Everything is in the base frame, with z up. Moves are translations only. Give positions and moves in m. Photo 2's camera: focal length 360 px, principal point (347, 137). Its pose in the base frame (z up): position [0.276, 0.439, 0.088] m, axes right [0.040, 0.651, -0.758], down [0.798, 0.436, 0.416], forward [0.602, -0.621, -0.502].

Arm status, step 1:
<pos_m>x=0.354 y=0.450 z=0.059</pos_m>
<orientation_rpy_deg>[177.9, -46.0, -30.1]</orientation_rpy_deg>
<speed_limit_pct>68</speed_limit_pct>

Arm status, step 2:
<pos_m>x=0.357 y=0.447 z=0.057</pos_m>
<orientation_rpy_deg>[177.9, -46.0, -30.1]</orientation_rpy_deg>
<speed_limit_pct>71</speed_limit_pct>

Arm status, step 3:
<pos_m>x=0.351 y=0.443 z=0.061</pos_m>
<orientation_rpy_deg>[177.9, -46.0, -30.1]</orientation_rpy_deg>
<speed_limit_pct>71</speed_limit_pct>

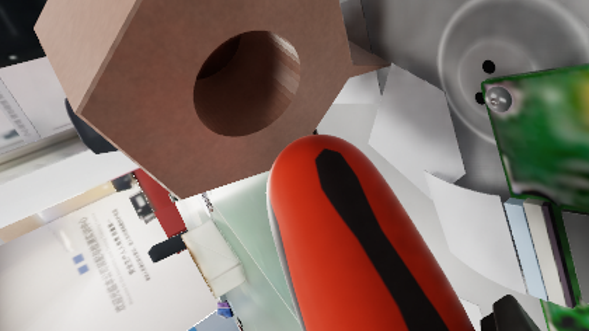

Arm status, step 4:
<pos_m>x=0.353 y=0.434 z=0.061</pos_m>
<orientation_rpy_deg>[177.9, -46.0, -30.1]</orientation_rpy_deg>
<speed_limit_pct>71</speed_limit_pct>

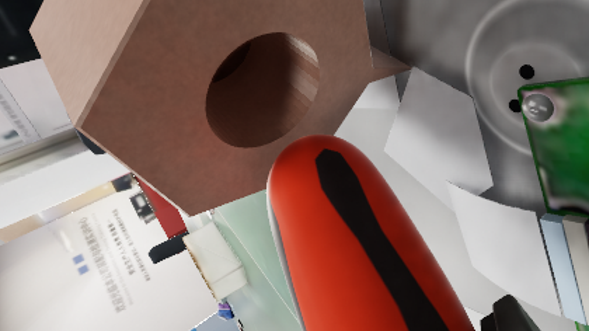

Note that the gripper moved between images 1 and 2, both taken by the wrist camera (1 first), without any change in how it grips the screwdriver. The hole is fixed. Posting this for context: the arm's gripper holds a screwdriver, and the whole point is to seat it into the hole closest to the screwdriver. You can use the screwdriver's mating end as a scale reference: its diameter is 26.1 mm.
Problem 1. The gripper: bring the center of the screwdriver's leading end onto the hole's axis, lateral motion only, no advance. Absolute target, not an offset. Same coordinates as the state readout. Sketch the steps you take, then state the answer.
Now at x=0.353 y=0.434 z=0.061
Move by x=-0.014 y=0.002 z=0.004
x: 0.353 - 0.014 = 0.339
y: 0.434 + 0.002 = 0.436
z: 0.061 + 0.004 = 0.065
Final answer: x=0.339 y=0.436 z=0.065

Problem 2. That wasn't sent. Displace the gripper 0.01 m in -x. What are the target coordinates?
x=0.343 y=0.434 z=0.061
